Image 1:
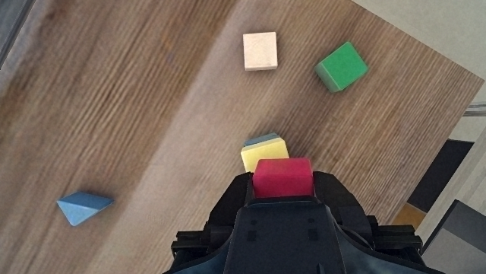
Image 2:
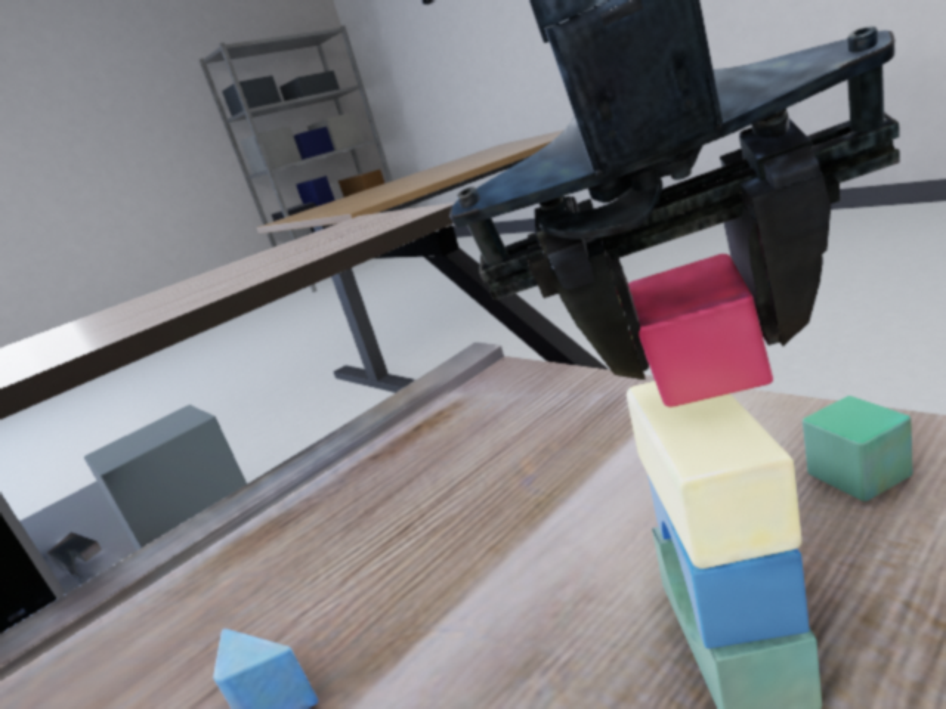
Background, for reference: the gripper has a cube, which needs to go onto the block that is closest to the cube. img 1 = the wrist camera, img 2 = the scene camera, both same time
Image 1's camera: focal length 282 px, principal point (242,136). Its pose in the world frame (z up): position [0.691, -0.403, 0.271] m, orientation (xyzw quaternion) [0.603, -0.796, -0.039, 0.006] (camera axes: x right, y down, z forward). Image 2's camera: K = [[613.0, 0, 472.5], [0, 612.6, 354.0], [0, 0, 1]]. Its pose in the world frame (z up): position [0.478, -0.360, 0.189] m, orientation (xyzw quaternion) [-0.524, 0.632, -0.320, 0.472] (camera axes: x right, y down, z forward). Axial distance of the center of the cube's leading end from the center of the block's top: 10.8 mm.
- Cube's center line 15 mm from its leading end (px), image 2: (697,329)
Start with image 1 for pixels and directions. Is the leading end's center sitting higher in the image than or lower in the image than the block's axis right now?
Higher
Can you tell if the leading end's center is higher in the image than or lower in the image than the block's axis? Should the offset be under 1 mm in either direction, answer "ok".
Higher
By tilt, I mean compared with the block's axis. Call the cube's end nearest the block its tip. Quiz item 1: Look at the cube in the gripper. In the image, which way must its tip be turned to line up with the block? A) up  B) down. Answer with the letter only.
B
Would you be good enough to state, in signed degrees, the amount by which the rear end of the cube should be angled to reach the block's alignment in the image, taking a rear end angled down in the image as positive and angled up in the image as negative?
-10°
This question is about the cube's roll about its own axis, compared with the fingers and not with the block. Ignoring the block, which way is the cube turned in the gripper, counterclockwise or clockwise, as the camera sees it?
It's turned clockwise in the gripper.
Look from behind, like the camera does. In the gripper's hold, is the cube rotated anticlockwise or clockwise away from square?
It's rotated clockwise by 2 degrees.
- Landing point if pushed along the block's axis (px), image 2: (713,400)
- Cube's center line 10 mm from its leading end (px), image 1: (285,187)
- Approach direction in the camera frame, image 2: [0.26, 0.90, 0.35]
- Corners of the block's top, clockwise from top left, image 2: (626,386), (707,366), (792,455), (680,481)
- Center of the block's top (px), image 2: (696,415)
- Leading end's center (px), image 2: (708,369)
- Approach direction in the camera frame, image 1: [0.04, -0.07, 1.00]
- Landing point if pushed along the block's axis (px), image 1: (283,177)
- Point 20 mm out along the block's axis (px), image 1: (277,198)
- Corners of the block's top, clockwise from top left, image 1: (241,151), (283,139), (307,227), (265,238)
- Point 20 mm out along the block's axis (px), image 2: (686,355)
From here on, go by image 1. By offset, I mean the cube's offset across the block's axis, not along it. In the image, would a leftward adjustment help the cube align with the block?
Yes
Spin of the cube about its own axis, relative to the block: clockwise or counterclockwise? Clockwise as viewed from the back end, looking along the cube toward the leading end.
Clockwise
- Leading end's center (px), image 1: (285,181)
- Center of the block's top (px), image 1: (274,189)
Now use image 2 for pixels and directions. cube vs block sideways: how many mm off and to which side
5 mm, right
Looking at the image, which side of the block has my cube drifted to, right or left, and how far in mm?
Right, 5 mm
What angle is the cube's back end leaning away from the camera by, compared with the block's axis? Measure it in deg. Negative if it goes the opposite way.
-10
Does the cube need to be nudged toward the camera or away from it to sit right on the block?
Toward it
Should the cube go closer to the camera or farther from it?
Closer
